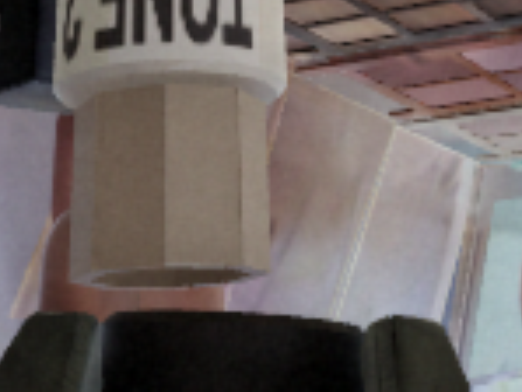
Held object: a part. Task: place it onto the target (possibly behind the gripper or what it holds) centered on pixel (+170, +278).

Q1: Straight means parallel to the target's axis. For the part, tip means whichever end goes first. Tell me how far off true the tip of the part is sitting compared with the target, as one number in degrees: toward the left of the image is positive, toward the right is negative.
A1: -4.6°

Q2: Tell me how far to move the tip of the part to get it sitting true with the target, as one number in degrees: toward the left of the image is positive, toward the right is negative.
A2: 4.6°

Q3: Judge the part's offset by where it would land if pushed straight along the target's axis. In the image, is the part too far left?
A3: No

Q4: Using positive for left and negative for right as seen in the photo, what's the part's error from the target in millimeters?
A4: -5 mm

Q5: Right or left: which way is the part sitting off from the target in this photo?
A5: right
